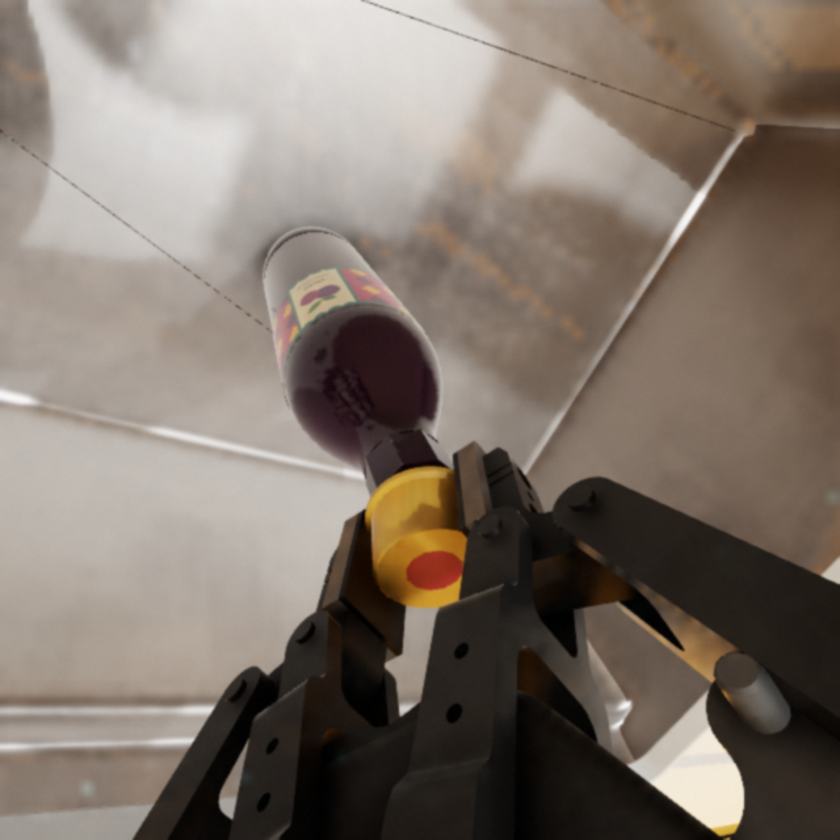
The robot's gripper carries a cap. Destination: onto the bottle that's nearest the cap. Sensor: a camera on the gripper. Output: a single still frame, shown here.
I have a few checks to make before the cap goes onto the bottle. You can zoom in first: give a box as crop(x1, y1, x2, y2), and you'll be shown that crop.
crop(320, 400, 520, 600)
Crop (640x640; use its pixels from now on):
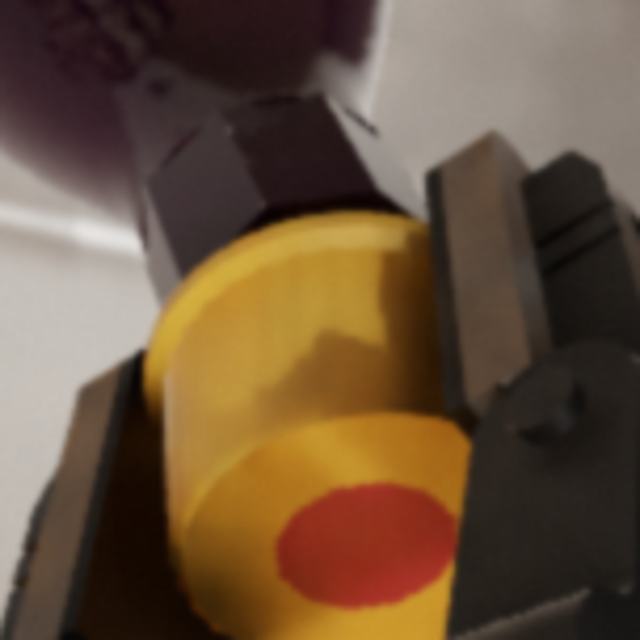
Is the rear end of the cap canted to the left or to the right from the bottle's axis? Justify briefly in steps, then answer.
Leading end at [338, 364]
10 mm back along its center line: [351, 450]
If it were straight, that would be at [376, 444]
The difference has a component of 24.3 px to the left
At about 12.42 px/mm, that's 24.3 / 12.42 = 2.0 mm
Its rear end leans asin(2.0 / 10) = 12° that way, so its leading end points to the right
=> Left
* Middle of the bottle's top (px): [318, 309]
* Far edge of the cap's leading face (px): [394, 486]
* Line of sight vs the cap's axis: 44°
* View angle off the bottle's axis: 43°
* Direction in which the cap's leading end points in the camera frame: [-0.10, -0.55, 0.83]
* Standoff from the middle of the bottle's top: 7.1 mm
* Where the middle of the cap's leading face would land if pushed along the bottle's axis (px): [313, 312]
